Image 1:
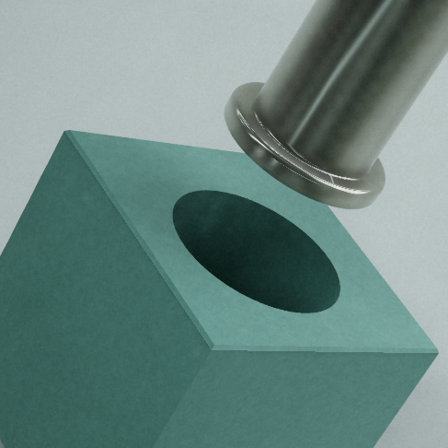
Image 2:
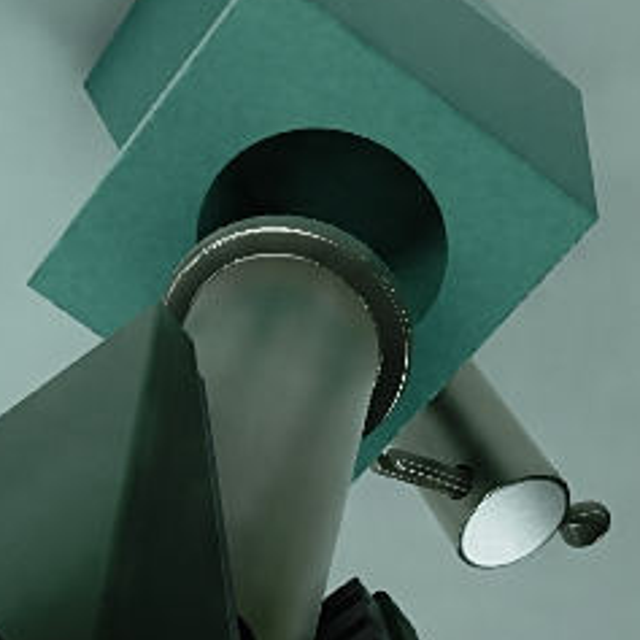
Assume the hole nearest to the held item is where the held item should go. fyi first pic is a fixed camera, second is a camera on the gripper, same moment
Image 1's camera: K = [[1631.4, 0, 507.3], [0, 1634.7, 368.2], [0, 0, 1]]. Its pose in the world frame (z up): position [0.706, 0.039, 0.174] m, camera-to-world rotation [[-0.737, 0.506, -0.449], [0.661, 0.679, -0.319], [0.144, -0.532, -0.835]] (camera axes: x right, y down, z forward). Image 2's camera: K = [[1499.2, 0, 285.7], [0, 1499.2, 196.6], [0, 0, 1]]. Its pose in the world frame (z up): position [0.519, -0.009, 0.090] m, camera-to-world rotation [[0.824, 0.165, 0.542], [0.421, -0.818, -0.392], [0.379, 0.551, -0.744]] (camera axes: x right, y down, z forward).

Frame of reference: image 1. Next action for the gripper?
Shift the held item 2.0 mm right and 1.7 mm towards the camera. Then push it straight in.
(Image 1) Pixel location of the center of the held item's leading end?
(300, 154)
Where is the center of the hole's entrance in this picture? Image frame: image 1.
(258, 250)
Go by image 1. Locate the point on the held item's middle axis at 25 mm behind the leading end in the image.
(387, 17)
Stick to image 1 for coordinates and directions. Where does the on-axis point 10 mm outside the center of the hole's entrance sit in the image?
(288, 199)
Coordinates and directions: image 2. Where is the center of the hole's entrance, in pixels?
(320, 247)
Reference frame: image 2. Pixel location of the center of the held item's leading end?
(287, 331)
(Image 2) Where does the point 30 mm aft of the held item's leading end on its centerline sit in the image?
(229, 485)
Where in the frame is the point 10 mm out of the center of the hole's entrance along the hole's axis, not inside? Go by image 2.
(309, 285)
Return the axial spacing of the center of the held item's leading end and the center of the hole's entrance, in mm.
16.6 mm
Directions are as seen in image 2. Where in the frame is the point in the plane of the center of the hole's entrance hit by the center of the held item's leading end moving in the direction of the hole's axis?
(307, 264)
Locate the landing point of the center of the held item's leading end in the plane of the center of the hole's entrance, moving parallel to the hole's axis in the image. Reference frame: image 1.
(249, 239)
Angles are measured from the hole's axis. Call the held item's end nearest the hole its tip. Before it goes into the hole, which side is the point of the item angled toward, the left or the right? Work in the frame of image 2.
It's angled toward the right.
